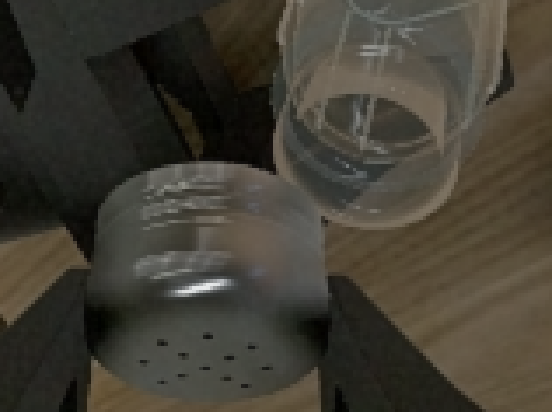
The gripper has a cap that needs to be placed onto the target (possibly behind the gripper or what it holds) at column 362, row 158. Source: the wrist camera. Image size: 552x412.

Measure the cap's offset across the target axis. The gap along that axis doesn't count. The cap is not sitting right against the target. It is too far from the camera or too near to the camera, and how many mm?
Too far from the camera, by 5.3 mm.

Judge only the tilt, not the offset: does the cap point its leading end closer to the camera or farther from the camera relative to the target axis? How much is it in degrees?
11° closer

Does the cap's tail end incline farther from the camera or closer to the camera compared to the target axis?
farther
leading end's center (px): x=209, y=231
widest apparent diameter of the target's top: 188 px
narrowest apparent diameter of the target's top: 145 px
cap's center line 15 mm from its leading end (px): x=207, y=323
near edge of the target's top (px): x=391, y=84
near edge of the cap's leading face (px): x=232, y=162
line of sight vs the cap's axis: 56°
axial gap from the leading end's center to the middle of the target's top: 22.2 mm
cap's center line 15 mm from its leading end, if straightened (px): x=177, y=304
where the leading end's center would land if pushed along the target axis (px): x=246, y=146
